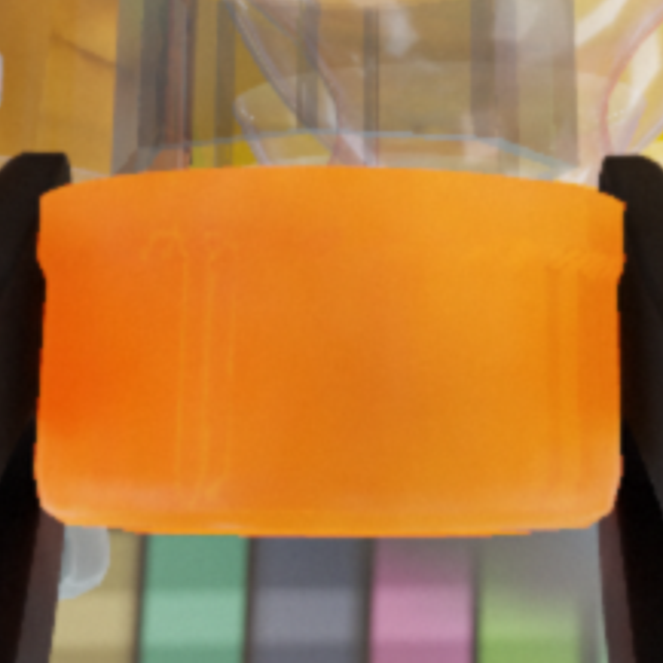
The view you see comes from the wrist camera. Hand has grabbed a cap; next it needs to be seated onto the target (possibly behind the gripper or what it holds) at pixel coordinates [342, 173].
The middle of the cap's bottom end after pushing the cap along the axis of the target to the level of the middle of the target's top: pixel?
(335, 166)
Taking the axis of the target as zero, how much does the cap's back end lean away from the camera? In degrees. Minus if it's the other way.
1
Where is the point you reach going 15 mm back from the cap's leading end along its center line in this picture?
(328, 502)
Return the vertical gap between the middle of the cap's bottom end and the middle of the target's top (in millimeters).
2.4 mm
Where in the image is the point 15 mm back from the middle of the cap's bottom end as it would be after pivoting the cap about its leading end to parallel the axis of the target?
(333, 502)
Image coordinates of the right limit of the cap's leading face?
(624, 214)
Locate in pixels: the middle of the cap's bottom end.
(335, 210)
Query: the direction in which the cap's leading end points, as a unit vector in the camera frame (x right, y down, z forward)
[0.01, -0.95, 0.31]
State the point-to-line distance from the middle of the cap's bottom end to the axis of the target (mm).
2.3 mm
